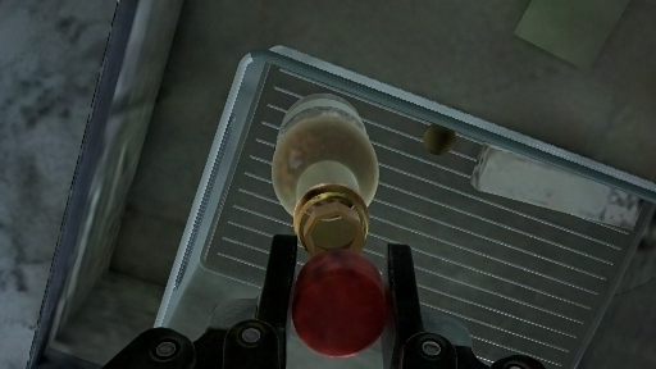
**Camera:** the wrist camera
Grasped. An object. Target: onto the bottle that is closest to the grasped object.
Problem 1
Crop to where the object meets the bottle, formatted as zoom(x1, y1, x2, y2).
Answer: zoom(260, 170, 440, 350)
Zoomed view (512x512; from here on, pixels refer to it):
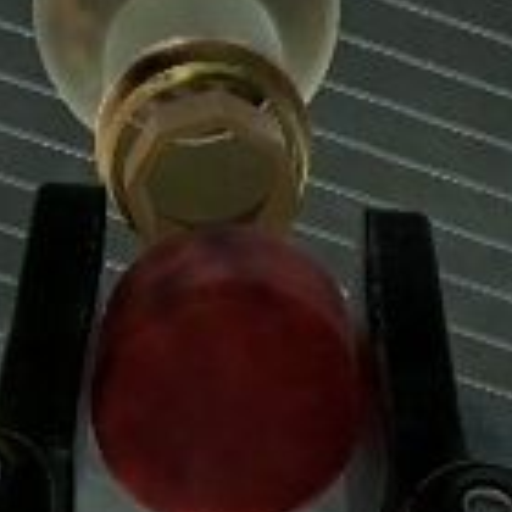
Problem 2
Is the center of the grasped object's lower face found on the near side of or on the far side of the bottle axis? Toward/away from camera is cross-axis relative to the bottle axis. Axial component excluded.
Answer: far side
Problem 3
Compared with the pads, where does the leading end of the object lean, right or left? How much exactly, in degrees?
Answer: left, 1°
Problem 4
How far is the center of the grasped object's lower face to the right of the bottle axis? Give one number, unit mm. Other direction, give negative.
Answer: -0.4
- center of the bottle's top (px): (212, 199)
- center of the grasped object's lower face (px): (225, 345)
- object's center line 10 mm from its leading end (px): (228, 393)
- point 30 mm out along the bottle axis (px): (225, 307)
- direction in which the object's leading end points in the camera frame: [-0.01, -0.27, 0.96]
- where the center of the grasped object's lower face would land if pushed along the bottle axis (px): (212, 228)
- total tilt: 2°
